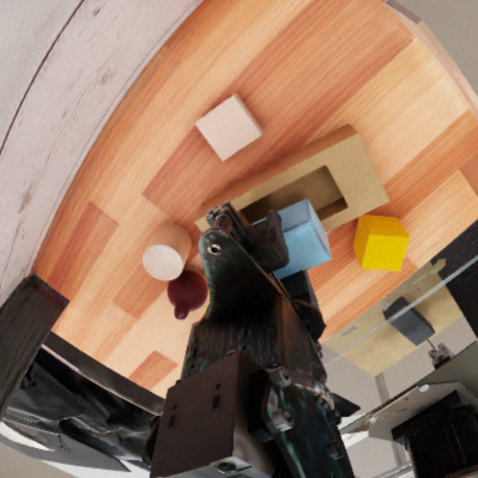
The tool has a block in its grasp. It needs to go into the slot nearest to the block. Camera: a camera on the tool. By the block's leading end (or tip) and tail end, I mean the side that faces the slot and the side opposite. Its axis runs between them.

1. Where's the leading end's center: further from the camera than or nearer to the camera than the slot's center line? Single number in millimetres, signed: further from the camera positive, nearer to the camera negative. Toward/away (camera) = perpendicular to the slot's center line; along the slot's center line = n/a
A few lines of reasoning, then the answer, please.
Leading end at (272, 236), slot at (290, 210)
Gap along the axis ≈ 4.5 mm
Pushed straight in, it lands at (272, 232)
Its miss has a component of 21.8 px further from the camera
Scale that way ≈ 1.46 px/mm
Offset = 21.8 / 1.46 = 14.9 mm
Answer: 14.9
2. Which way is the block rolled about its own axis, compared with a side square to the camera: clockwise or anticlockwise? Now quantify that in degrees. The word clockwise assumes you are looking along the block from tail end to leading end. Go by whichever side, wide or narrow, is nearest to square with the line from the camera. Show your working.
Across its leading end, its midline runs from (230, 255) to (318, 216)
Square to the camera, that would run from (223, 234) to (322, 238)
So it's rolled about 30° anticlockwise
Answer: 30° anticlockwise
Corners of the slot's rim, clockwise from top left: (232, 213), (326, 163), (348, 207), (259, 252)
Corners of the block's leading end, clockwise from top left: (219, 238), (308, 197), (327, 235), (242, 271)
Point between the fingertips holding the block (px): (272, 247)
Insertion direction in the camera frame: [-0.03, -0.54, 0.84]
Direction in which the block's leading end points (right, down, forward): [0.00, -0.55, 0.84]
